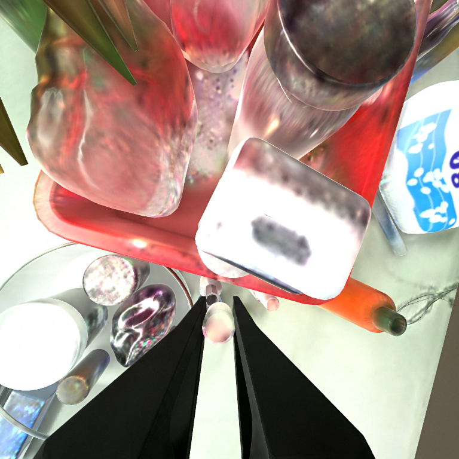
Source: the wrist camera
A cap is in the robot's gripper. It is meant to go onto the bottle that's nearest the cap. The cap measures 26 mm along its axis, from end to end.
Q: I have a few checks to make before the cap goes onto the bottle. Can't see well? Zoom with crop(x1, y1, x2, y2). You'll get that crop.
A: crop(170, 280, 270, 380)
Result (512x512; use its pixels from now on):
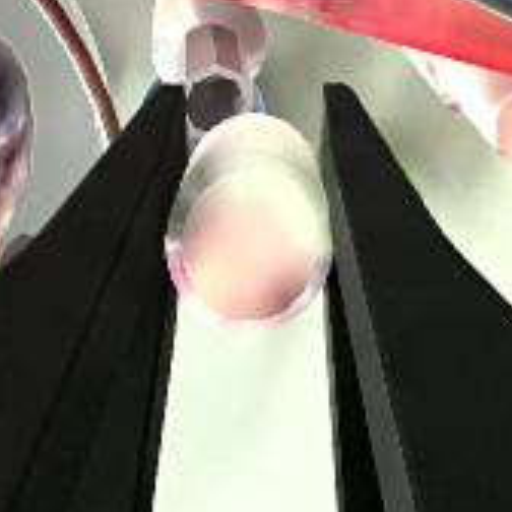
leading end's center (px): (252, 182)
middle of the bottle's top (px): (215, 104)
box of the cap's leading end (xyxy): [186, 111, 318, 256]
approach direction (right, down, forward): [-0.14, 0.01, 0.99]
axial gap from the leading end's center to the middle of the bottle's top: 32.0 mm
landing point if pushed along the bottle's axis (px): (237, 87)
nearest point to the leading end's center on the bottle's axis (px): (224, 204)
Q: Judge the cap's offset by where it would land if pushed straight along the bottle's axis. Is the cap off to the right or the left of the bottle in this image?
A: The right
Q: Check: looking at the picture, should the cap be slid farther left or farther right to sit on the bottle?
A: Farther left
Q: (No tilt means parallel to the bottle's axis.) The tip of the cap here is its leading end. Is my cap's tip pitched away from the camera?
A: Yes.
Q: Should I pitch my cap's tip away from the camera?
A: No.
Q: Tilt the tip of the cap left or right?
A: Left
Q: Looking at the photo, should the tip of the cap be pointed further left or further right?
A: It should be pointed further left.
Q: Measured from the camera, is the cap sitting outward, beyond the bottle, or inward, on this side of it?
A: Inward
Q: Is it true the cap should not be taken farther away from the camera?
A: No
